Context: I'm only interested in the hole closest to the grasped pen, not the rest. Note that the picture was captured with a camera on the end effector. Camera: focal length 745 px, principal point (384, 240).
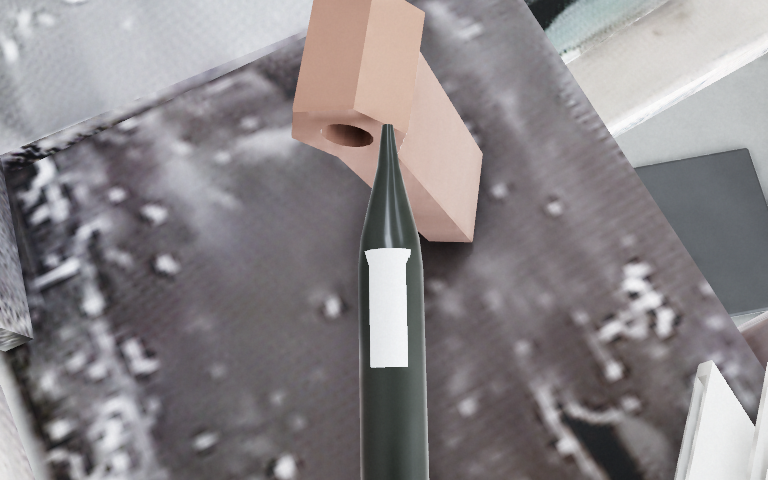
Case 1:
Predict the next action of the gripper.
Tilt the grasped pen's back end 10° to the left and 5° toward the viewer, pivoting on its leading end. Move the grasped pen 5.5 mm to the left and 9.1 mm away from the viewer. Then push it straight in.

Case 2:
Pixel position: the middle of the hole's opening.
(347, 135)

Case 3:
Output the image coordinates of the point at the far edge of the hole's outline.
(346, 146)

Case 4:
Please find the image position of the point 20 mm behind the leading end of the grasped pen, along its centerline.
(390, 268)

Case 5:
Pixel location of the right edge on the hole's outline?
(373, 140)

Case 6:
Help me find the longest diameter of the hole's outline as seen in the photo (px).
54

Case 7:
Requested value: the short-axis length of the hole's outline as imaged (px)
21

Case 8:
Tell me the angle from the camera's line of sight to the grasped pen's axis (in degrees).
71

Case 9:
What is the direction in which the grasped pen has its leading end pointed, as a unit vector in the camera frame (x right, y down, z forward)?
[-0.02, -0.98, 0.18]

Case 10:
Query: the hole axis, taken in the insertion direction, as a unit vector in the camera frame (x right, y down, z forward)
[0.14, -0.95, 0.27]

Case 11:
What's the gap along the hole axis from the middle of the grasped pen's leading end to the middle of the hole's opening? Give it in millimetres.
1.4 mm

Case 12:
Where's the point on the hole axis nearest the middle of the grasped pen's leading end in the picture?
(345, 144)

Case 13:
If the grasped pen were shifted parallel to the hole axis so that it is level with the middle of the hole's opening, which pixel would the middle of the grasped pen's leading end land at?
(388, 116)
